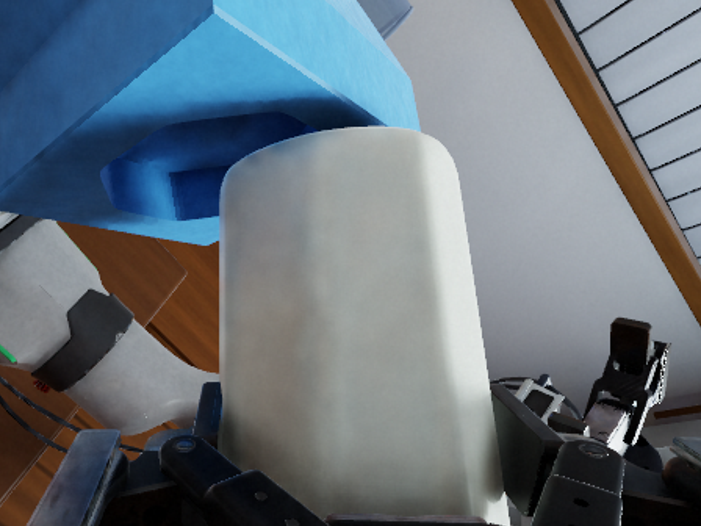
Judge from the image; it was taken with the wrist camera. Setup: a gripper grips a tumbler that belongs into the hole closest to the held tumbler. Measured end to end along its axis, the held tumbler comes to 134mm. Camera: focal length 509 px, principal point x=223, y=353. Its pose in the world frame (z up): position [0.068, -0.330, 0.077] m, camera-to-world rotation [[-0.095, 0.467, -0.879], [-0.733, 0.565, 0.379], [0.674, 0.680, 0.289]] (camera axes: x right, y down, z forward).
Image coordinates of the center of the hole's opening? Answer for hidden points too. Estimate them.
x=217, y=177
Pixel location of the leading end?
x=328, y=169
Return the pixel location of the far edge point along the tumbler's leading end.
x=324, y=198
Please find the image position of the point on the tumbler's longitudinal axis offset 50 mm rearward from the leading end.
x=340, y=335
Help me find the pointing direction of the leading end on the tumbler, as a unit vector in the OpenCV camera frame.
[-0.07, -1.00, -0.02]
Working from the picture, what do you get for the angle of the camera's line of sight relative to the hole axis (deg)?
67°
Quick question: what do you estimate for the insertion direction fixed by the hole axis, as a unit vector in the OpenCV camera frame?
[-0.15, -0.99, 0.08]
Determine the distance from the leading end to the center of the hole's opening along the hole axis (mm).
4.8 mm
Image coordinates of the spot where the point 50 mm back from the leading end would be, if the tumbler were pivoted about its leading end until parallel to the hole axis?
x=357, y=332
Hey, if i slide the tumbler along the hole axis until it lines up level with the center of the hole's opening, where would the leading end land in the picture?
x=326, y=154
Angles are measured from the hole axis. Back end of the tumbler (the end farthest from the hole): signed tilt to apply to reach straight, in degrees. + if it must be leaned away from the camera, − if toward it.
-5°
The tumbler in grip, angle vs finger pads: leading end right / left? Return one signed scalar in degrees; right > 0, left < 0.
-4
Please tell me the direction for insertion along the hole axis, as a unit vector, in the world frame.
[-0.51, -0.41, -0.75]
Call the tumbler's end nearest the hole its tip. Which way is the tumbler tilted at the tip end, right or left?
Right
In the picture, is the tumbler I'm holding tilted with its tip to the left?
No
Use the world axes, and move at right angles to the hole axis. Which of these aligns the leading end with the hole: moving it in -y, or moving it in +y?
+y
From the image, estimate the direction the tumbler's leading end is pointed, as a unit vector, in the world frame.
[-0.44, -0.52, -0.73]
